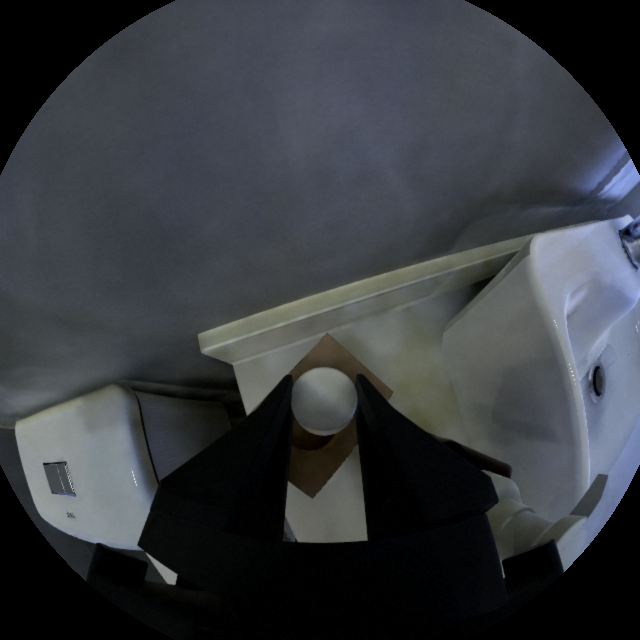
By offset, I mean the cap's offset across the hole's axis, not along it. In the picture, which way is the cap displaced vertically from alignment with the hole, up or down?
Up
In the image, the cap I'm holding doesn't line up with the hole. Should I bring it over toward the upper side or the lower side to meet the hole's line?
lower
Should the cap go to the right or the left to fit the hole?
It should go to the left.
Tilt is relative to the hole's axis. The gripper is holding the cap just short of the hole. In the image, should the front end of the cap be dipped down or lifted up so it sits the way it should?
up
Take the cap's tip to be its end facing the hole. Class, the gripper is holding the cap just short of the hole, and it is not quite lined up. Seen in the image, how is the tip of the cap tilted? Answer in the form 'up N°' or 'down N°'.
down 9°
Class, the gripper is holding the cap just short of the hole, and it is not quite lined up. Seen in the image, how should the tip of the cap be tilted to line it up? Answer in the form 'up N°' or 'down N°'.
up 9°
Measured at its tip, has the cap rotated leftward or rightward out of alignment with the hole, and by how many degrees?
Rightward, 15°
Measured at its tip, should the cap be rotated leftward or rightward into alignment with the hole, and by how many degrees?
Leftward, 15°
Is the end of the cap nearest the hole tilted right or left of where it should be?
right
